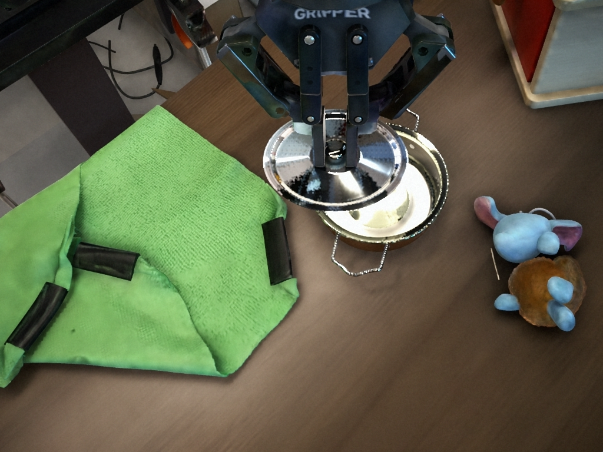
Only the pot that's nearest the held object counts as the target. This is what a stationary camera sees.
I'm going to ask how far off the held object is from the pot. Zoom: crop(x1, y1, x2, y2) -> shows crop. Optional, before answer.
crop(190, 0, 550, 360)
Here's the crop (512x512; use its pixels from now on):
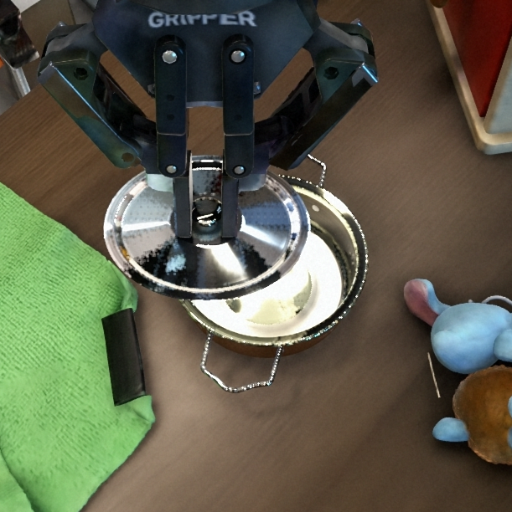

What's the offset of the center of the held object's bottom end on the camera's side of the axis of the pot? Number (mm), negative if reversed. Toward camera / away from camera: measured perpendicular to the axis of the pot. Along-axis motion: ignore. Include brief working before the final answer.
Bottom at (206, 226), pot at (266, 255)
Gap along the axis ≈ 25.0 mm
Pushed straight on, it lands at (208, 252)
Its miss has a component of 5.4 px farther from the camera
Scale that way ≈ 1.71 px/mm
Offset = 5.4 / 1.71 = 3.2 mm
Final answer: -3.2

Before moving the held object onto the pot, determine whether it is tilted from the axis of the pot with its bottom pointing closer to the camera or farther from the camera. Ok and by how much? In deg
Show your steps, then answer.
If it were straight, the held object would be seen about 32° from end-on
It's seen about 45° from end-on
Its top leans 45 - 32 = 13° farther from the camera, so its bottom points closer to the camera
Final answer: 13° closer

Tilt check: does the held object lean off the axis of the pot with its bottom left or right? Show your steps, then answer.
Bottom at (206, 226)
10 mm back along its center line: (206, 211)
If it were straight, that would be at (205, 214)
The difference has a component of 1.1 px right
At about 2.13 px/mm, that's 1.1 / 2.13 = 0.5 mm
Its top leans asin(0.5 / 10) = 3° that way, so its bottom points left
Final answer: left
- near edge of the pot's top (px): (271, 346)
